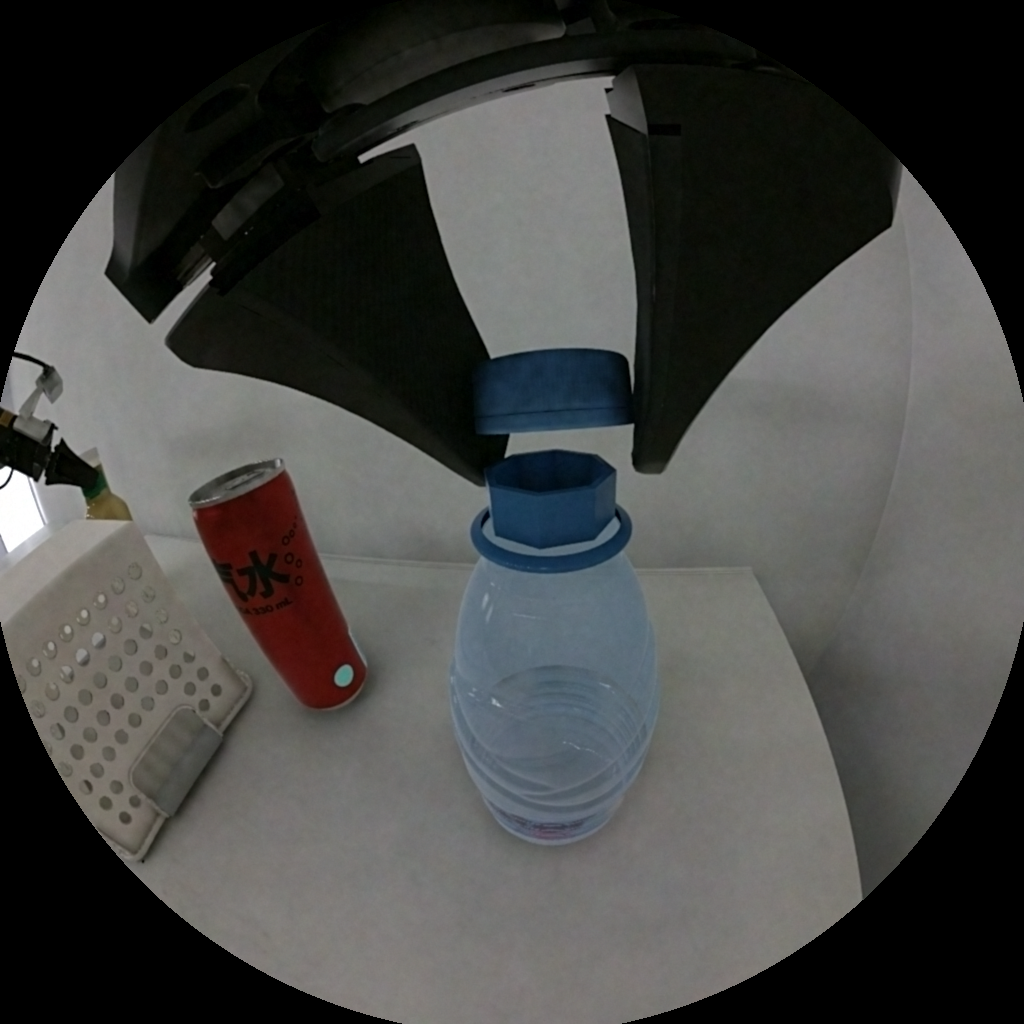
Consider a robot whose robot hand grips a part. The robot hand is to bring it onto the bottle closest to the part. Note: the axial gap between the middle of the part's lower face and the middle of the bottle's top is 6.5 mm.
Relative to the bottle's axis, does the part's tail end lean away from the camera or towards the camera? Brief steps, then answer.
If it were straight, the part would be seen about 77° from end-on
It's seen about 88° from end-on
Its tail end leans 88 - 77 = 11° away from the camera, so its lower end points towards the camera
So: Away
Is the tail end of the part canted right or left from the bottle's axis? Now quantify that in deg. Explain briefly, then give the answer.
Lower end at (555,426)
10 mm back along its center line: (551,376)
If it were straight, that would be at (552,376)
The difference has a component of 0.8 px left
At about 5.17 px/mm, that's 0.8 / 5.17 = 0.2 mm
Its tail end leans asin(0.2 / 10) = 1° that way, so its lower end points right
So: Left, 1°
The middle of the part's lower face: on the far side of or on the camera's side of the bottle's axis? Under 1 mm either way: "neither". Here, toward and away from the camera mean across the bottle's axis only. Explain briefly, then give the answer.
Lower end at (555,426), bottle at (548,467)
Gap along the axis ≈ 6.5 mm
Pushed straight on, it lands at (557,457)
Its miss has a component of 9.7 px away from the camera
Scale that way ≈ 1.65 px/mm
Offset = 9.7 / 1.65 = 5.9 mm
So: Far side
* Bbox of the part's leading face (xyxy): [476, 422, 635, 434]
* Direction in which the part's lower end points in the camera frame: [0.09, 0.96, 0.26]
